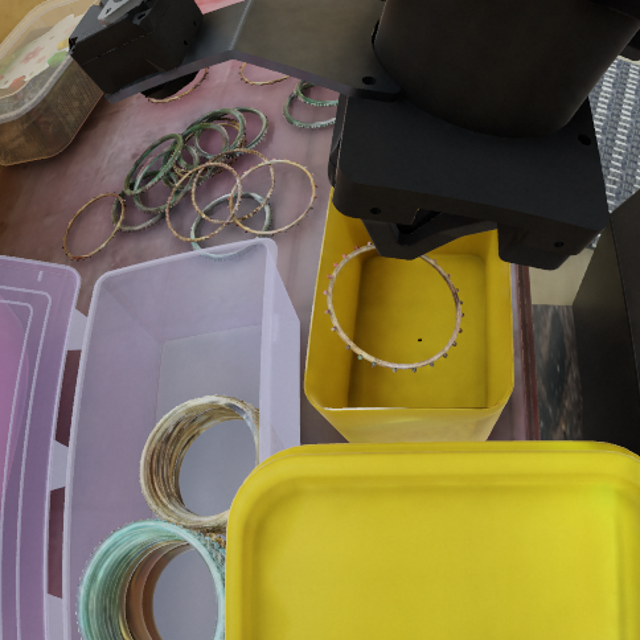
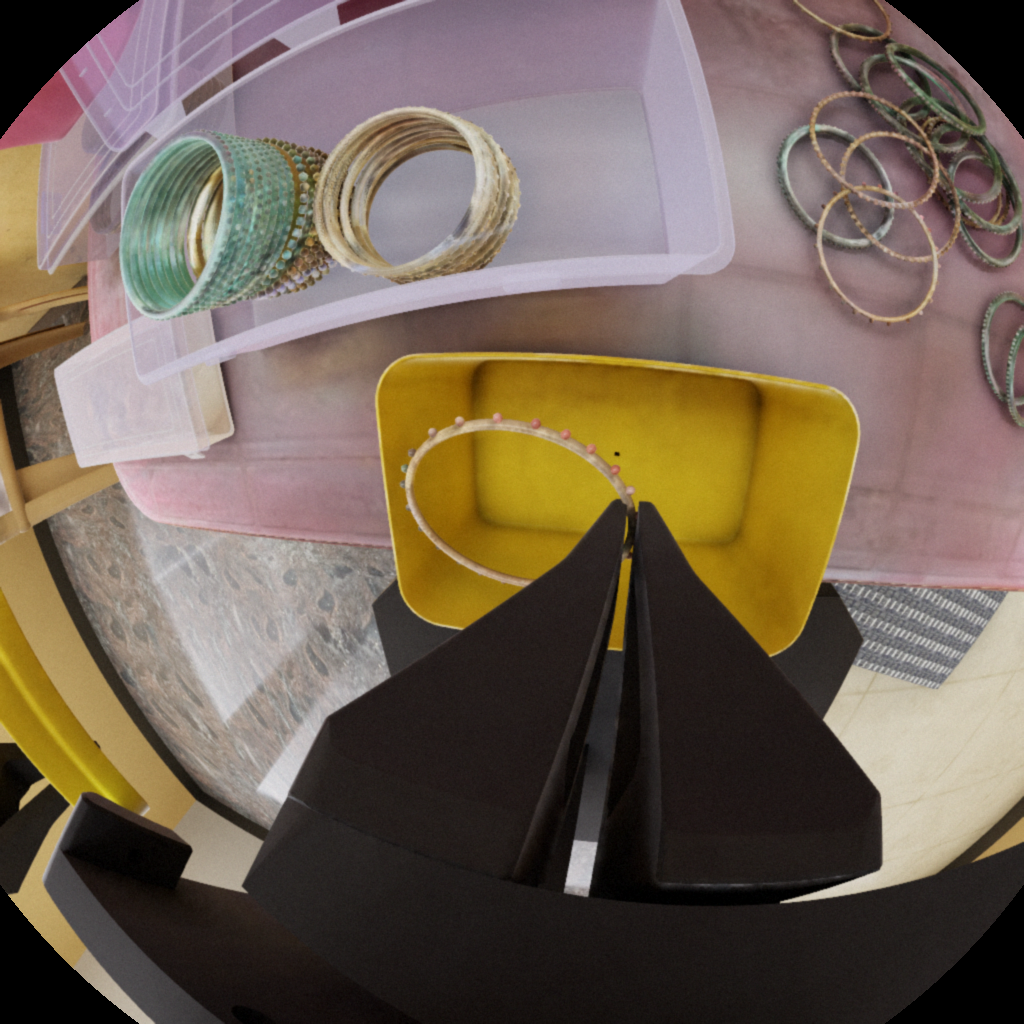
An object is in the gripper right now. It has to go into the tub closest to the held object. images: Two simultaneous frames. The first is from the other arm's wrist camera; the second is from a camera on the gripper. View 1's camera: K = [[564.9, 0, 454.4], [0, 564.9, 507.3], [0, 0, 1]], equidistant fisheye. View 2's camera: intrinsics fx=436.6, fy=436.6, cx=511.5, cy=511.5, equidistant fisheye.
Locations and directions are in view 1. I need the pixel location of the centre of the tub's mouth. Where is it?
(412, 273)
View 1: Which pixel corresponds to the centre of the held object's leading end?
(395, 304)
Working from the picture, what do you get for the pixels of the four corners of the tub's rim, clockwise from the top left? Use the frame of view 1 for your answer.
(335, 173), (503, 172), (511, 411), (304, 409)
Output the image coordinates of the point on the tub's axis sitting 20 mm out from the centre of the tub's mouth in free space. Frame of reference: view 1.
(410, 246)
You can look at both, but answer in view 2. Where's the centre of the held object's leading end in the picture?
(517, 514)
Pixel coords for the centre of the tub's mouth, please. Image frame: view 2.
(612, 523)
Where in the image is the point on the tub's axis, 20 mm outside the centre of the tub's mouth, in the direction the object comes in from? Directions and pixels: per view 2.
(610, 563)
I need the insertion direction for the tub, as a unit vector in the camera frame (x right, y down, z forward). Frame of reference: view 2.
[0.23, -0.40, 0.89]
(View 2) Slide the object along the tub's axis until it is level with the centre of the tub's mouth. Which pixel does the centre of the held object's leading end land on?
(527, 496)
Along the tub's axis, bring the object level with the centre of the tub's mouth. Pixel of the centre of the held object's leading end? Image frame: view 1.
(397, 318)
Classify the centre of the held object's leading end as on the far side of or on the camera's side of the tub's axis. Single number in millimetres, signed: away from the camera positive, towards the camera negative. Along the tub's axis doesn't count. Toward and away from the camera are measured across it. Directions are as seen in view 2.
-1.1
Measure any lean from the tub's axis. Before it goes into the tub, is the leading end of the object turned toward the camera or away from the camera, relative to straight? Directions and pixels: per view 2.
toward
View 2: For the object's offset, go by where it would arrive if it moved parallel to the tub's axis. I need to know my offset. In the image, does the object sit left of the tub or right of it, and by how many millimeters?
Left of it, 22.8 mm
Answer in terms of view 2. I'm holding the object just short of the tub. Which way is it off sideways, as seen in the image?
Left.
